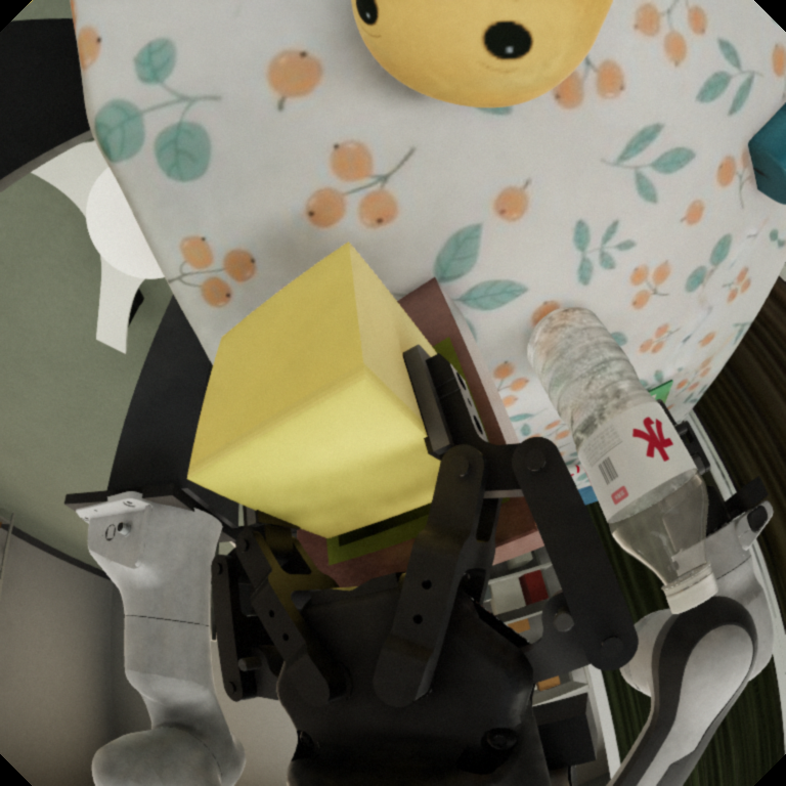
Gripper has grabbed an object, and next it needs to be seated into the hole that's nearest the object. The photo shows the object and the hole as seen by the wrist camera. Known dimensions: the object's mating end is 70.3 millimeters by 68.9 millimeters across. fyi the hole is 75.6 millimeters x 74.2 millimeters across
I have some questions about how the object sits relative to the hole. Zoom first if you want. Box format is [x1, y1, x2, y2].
[200, 260, 640, 700]
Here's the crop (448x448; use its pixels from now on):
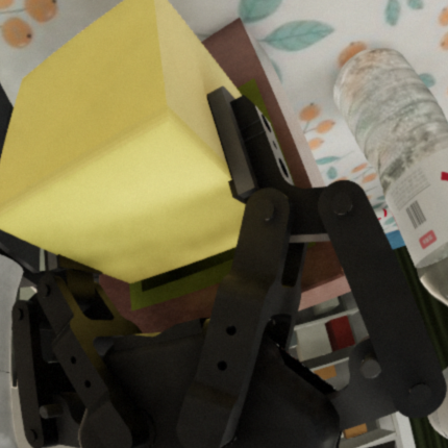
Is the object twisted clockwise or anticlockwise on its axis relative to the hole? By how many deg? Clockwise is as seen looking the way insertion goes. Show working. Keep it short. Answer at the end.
Across its leading end, its midline runs from (127,215) to (260,153)
Matched to the hole, that would run from (127,215) to (260,153)
So it's rolled about 0°
Answer: 0 degrees
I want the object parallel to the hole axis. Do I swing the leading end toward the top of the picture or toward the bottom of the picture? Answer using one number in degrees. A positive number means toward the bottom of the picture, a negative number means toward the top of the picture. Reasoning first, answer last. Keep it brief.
Leading end at (189,187)
50 mm back along its center line: (110,127)
If it were straight, that would be at (105,136)
The difference has a component of 10.5 px toward the top of the picture
At about 2.88 px/mm, that's 10.5 / 2.88 = 3.6 mm
Its rear end leans asin(3.6 / 50) = 4° that way, so its leading end points toward the bottom of the picture
Answer: -4
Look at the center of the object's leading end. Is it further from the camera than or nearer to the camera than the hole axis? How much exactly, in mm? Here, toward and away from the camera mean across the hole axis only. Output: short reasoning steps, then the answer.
Leading end at (189,187), hole at (194,193)
Gap along the axis ≈ 10.7 mm
Pushed straight in, it lands at (202,195)
Its miss has a component of 7.9 px nearer to the camera
Scale that way ≈ 1.65 px/mm
Offset = 7.9 / 1.65 = 4.8 mm
Answer: 4.8 mm nearer
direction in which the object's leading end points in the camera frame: [0.53, 0.51, 0.68]
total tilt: 4 degrees
